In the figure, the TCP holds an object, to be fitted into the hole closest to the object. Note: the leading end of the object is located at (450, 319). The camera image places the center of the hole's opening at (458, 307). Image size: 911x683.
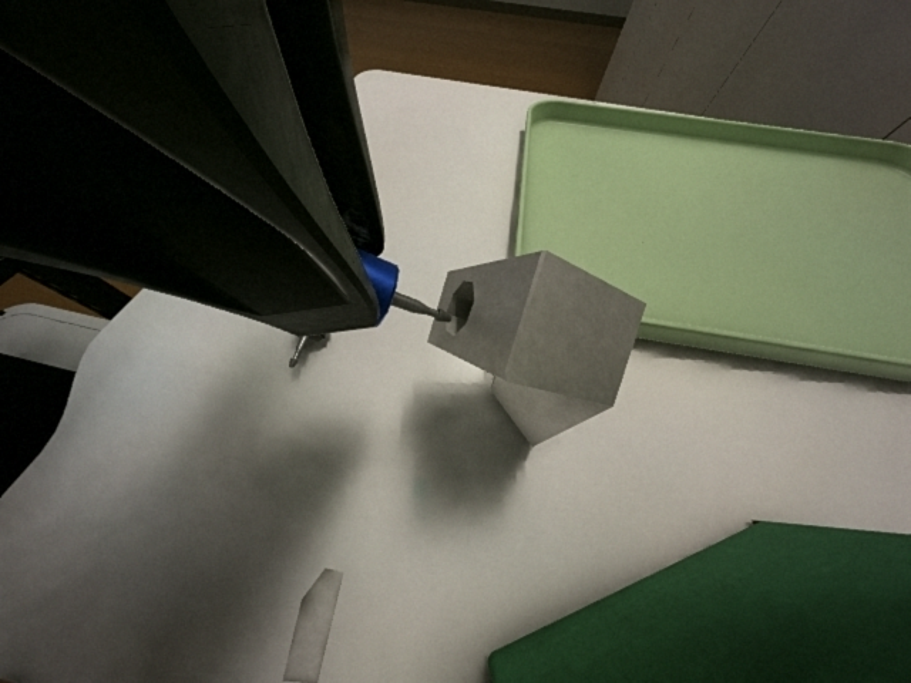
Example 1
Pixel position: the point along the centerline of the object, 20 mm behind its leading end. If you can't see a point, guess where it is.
(386, 295)
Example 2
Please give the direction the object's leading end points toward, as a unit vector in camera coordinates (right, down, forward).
[0.86, 0.28, 0.43]
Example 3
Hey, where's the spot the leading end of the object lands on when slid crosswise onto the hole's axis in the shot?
(456, 306)
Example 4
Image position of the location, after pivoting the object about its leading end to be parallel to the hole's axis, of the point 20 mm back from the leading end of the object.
(385, 298)
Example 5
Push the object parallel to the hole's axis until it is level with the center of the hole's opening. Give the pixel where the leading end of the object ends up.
(453, 320)
